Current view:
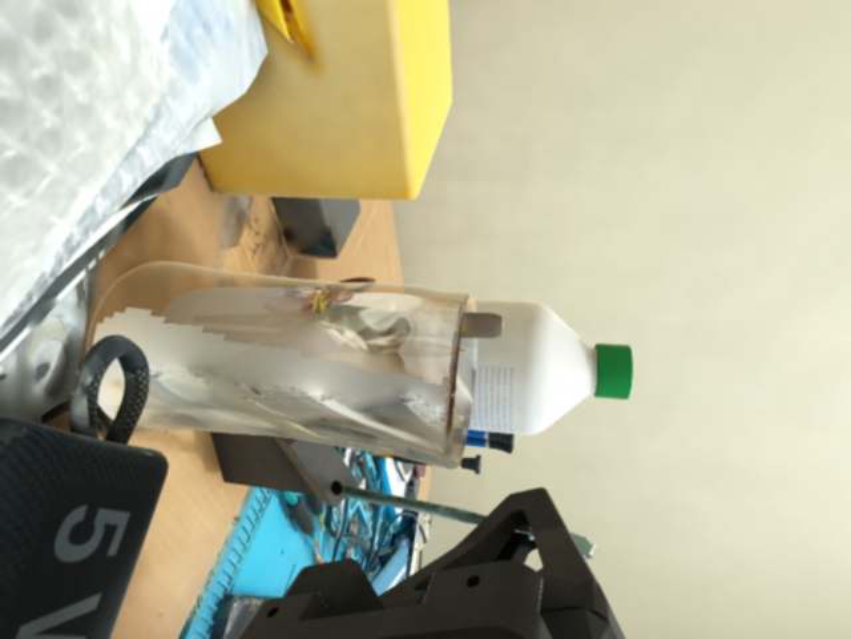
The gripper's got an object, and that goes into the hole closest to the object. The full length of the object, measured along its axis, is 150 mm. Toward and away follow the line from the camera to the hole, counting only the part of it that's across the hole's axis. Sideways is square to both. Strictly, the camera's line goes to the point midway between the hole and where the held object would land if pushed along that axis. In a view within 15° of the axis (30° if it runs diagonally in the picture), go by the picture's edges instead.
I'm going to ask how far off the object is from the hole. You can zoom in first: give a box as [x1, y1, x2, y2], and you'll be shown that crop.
[290, 400, 430, 540]
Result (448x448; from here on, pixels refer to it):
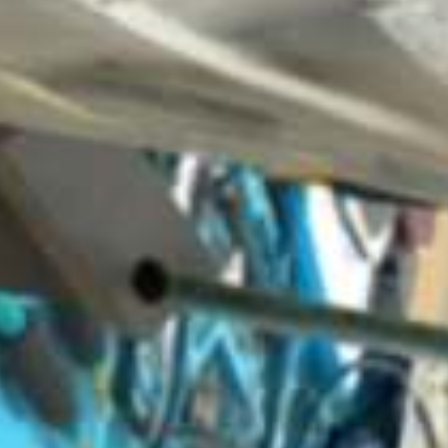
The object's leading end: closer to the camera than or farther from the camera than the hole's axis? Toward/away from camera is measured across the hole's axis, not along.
farther
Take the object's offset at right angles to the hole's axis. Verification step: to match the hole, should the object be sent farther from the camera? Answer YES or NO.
NO
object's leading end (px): (177, 290)
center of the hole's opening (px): (150, 281)
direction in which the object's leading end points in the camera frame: [-0.62, 0.13, 0.78]
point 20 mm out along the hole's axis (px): (209, 317)
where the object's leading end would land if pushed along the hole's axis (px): (173, 288)
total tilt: 9.0°
